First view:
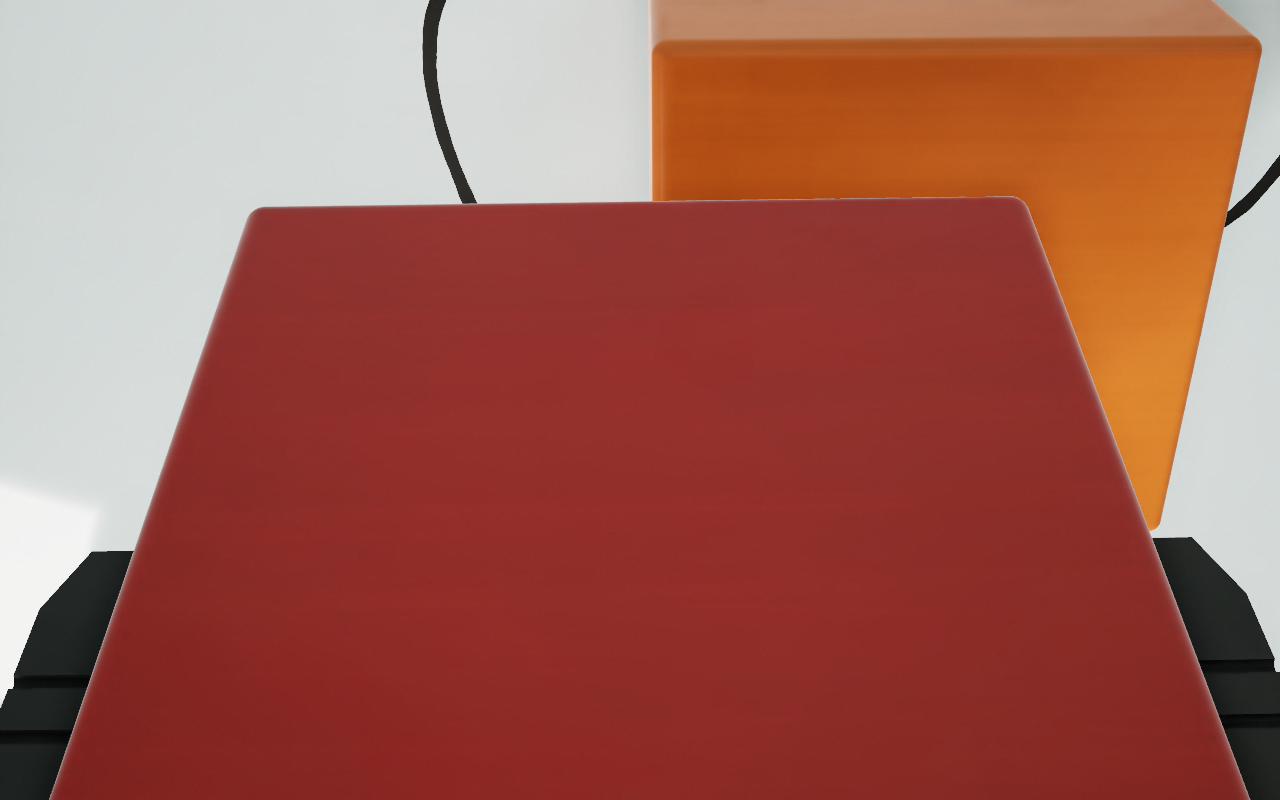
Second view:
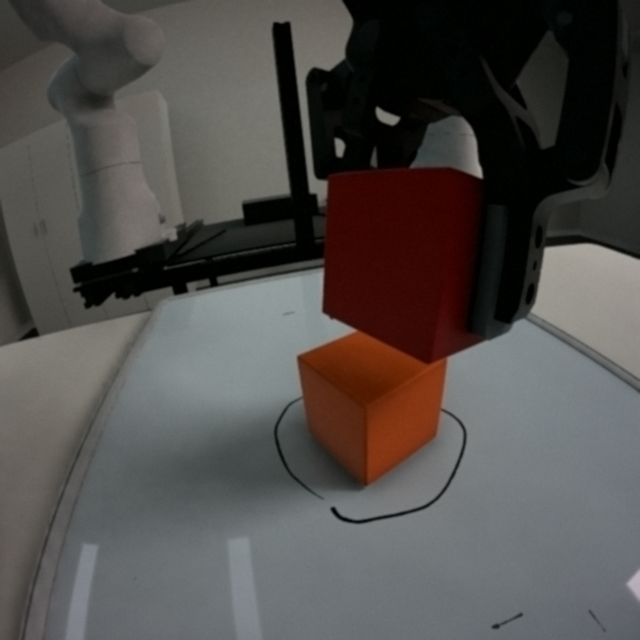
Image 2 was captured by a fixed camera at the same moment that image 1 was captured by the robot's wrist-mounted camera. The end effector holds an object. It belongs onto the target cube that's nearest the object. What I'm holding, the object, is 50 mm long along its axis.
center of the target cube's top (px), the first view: (931,316)
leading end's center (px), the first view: (640,474)
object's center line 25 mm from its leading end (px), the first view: (645,753)
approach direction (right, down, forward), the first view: [0.00, -0.51, 0.86]
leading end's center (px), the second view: (416,323)
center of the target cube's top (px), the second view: (371,355)
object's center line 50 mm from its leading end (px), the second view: (430,181)
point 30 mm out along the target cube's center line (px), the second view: (368,293)
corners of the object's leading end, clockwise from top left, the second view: (320,313), (410,298), (507,333), (427,367)
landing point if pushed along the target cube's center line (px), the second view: (414,380)
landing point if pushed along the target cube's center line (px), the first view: (641,319)
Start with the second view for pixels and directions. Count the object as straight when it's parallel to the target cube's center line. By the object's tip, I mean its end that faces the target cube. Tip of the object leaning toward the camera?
Yes
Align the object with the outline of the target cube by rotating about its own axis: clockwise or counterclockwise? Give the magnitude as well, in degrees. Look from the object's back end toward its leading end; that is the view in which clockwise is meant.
0°
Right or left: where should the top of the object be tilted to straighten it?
left
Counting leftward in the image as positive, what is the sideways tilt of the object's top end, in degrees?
-7°
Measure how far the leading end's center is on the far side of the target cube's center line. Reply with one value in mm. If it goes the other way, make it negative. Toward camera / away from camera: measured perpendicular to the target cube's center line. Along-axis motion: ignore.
-18
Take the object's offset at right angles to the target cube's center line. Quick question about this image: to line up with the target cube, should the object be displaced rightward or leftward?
It should be displaced leftward.
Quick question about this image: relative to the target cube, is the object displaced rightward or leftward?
It's displaced rightward.
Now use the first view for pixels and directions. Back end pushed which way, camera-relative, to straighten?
Toward the camera.
